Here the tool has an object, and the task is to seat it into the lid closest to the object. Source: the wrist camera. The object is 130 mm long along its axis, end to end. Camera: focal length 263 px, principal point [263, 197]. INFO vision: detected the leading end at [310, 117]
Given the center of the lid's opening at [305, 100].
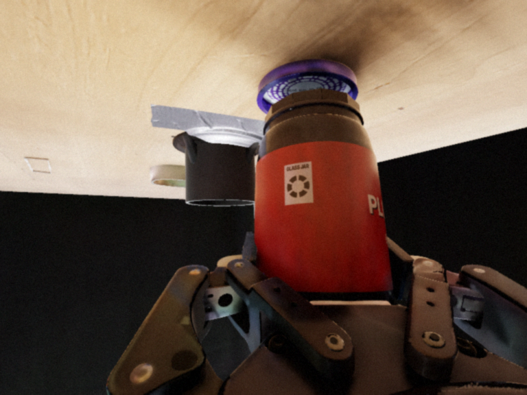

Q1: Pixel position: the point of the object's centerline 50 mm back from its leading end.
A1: [314, 191]
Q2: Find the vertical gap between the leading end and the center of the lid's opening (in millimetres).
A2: 14.4 mm
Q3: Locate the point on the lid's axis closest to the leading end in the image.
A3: [306, 121]
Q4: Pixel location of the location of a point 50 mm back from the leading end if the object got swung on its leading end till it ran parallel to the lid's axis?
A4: [313, 194]
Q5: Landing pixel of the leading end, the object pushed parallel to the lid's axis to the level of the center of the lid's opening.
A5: [310, 96]
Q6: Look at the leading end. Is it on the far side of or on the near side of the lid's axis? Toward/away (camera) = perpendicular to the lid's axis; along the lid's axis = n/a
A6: near side
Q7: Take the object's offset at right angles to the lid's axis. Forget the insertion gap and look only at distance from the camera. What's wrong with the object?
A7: Too close to the camera.
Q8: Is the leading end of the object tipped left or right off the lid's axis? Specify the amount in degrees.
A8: left, 1 degree
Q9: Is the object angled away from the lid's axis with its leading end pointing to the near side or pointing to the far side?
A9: far side
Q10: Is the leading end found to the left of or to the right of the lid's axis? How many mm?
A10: right, 2.9 mm
